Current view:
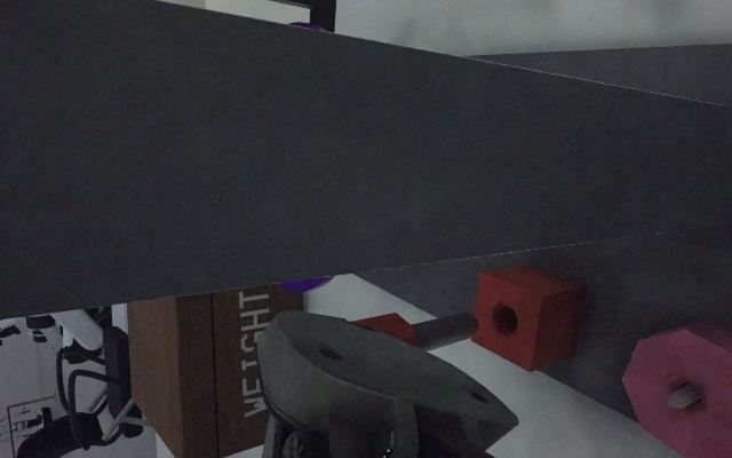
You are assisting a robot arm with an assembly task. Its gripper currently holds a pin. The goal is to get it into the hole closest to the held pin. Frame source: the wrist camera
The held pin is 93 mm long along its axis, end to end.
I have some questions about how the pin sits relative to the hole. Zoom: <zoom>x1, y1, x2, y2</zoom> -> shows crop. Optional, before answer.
<zoom>390, 230, 560, 400</zoom>
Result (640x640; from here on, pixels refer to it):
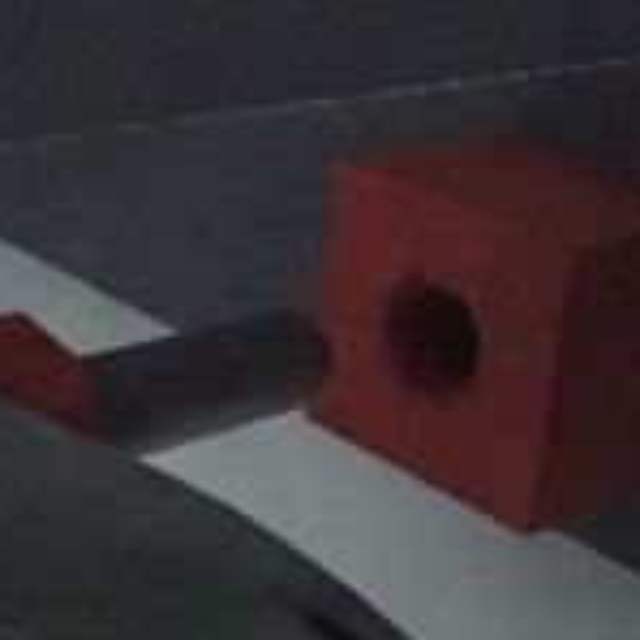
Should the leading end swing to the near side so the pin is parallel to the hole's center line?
yes
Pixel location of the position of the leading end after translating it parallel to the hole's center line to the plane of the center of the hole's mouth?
[409, 328]
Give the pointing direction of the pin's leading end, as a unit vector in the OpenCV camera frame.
[0.67, -0.01, 0.74]
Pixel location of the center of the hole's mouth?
[427, 340]
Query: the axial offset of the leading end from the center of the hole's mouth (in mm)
16.4
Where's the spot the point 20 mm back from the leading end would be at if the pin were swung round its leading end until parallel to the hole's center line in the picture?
[166, 386]
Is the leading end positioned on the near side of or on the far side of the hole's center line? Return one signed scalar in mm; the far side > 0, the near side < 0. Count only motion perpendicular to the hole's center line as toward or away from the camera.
2.0
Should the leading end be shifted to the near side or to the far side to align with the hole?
near side
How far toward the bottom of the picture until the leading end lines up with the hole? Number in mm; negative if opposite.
1.6
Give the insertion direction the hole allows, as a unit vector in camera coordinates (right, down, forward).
[0.81, -0.06, 0.58]
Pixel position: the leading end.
[305, 353]
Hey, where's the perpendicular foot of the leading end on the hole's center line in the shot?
[323, 365]
